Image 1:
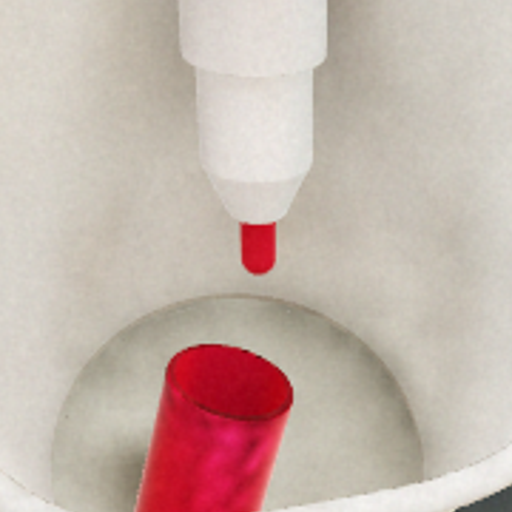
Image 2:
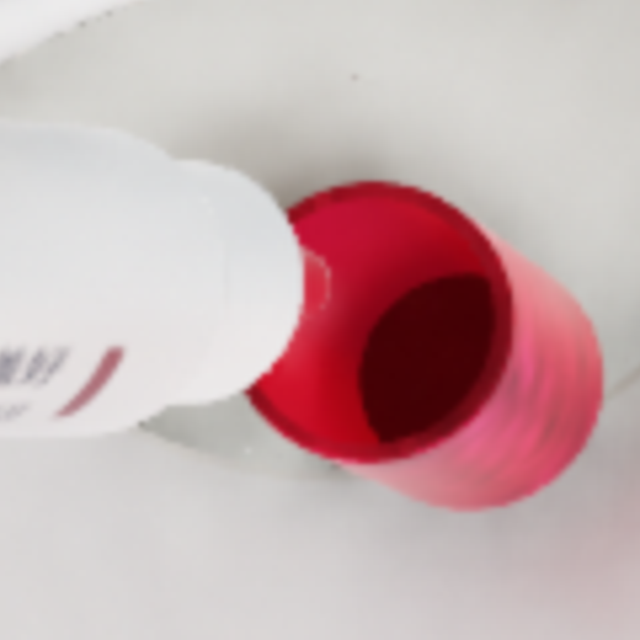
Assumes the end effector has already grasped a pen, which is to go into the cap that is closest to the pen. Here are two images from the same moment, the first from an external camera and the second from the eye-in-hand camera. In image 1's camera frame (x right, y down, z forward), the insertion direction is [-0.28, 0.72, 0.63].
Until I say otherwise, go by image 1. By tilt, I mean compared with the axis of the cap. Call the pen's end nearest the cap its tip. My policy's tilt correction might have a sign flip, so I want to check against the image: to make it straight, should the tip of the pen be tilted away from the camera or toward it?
The tip should be tilted away from the camera.
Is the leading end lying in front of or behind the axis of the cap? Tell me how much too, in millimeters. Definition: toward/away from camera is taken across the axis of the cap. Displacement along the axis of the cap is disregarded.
0 mm
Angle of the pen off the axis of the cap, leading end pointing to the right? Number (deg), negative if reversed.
14
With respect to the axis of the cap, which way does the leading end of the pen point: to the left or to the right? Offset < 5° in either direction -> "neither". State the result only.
Right
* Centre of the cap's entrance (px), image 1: (231, 380)
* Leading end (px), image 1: (258, 271)
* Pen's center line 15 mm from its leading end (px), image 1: (256, 141)
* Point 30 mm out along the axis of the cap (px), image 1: (290, 150)
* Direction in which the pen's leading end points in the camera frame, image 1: [-0.04, 0.78, 0.63]
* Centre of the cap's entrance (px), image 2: (367, 321)
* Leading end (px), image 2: (305, 284)
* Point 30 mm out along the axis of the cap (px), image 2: (240, 246)
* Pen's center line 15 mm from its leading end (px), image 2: (172, 281)
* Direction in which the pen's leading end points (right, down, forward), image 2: [0.62, 0.00, 0.78]
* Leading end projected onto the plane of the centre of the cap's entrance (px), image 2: (364, 319)
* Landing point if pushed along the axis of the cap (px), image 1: (231, 379)
